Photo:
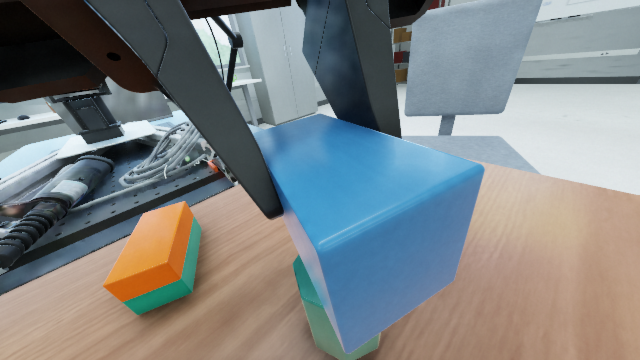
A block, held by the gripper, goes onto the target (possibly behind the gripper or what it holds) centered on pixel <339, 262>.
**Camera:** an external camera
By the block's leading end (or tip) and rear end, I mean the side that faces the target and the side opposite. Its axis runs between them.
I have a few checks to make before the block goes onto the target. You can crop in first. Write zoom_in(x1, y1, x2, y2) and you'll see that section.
zoom_in(250, 60, 550, 360)
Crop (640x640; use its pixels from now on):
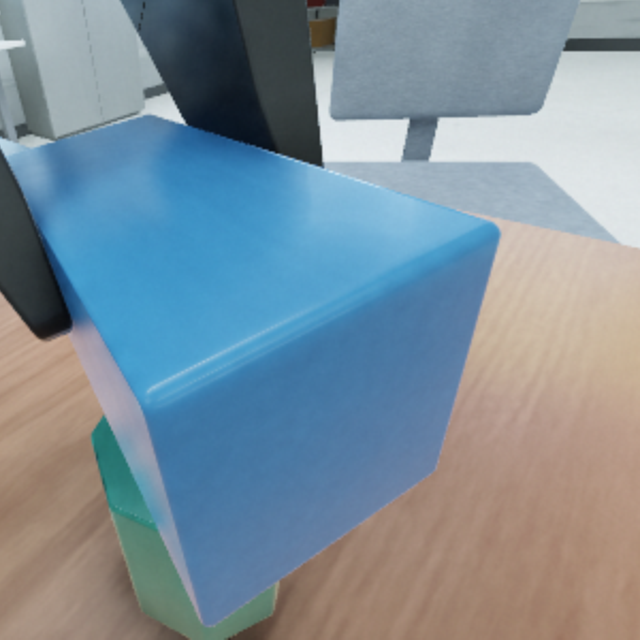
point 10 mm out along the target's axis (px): (185, 393)
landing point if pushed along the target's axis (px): (192, 444)
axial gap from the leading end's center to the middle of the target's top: 21.1 mm
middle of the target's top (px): (190, 431)

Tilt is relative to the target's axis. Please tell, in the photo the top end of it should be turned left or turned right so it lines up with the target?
right

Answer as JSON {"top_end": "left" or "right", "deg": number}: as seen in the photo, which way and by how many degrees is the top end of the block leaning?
{"top_end": "left", "deg": 3.4}
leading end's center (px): (183, 357)

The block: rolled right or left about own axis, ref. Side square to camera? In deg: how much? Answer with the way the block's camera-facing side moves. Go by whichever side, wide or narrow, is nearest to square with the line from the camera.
21.0° right
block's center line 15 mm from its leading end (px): (168, 276)

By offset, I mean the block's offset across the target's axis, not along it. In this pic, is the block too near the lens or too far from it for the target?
Too near

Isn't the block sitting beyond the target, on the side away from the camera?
No
